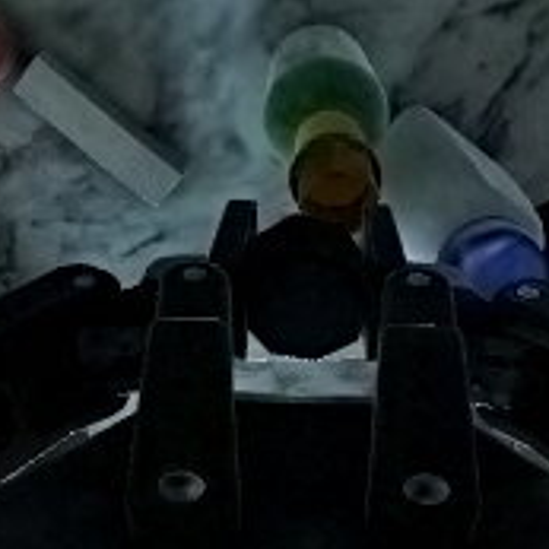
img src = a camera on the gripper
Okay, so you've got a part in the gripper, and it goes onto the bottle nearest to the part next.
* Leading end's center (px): [305, 263]
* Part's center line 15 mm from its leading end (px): [305, 296]
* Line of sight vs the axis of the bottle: 22 degrees
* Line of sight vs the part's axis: 28 degrees
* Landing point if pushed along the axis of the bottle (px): [304, 209]
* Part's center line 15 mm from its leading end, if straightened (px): [306, 295]
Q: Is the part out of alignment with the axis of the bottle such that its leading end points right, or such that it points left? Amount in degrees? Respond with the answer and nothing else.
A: 1 degree right
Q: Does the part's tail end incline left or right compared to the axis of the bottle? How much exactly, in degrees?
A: 1 degree left
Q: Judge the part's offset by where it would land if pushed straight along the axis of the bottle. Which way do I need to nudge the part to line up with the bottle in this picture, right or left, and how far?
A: Right, 9.5 mm
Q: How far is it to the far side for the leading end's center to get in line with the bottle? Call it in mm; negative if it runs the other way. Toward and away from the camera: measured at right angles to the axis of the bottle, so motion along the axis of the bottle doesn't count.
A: -0.9
